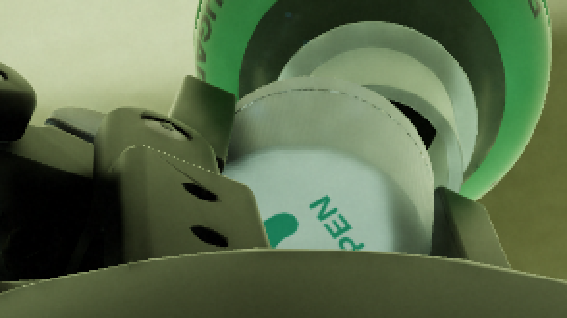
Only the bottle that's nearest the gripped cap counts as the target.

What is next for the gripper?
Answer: Swing the gripped cap's tail end 2° to the right and 5° toward the viewer, pivoting on its leading end. Move the gripped cap 8 mm to the right and 3 mm away from the viewer. Then slide it straight on.
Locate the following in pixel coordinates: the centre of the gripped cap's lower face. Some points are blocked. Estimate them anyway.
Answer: [316, 184]
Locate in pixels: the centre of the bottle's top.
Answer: [373, 170]
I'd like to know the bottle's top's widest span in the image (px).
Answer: 180 px
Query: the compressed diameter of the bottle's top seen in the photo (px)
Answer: 168 px
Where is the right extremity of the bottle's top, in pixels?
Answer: [464, 173]
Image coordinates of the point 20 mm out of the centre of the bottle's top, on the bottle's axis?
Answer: [375, 225]
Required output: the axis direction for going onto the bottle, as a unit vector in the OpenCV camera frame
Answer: [0.06, -0.25, 0.97]
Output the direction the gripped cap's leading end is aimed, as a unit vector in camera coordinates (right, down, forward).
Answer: [0.10, -0.32, 0.94]
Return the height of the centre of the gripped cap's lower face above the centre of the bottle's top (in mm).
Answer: 14 mm
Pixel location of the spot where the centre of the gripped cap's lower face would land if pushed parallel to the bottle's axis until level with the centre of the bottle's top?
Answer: [319, 149]
